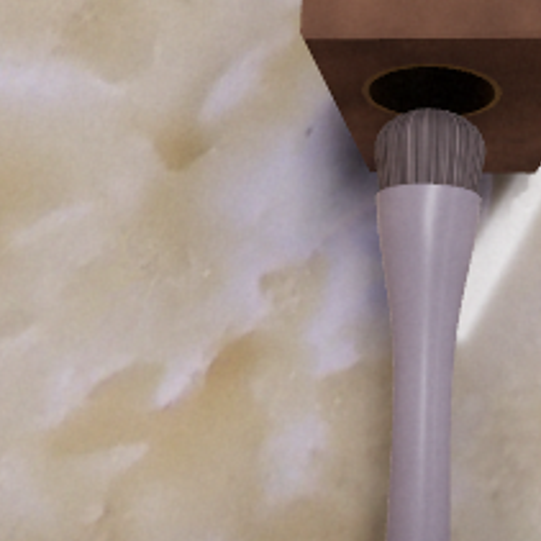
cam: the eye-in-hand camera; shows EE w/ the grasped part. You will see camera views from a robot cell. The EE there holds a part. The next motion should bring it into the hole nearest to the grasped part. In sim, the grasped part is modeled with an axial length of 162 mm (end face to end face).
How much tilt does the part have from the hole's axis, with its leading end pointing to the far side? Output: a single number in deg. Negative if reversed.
1
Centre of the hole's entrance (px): (431, 94)
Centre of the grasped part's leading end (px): (430, 114)
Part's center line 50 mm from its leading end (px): (421, 446)
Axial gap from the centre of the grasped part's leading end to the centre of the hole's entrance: 2.3 mm
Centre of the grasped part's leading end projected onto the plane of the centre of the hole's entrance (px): (431, 100)
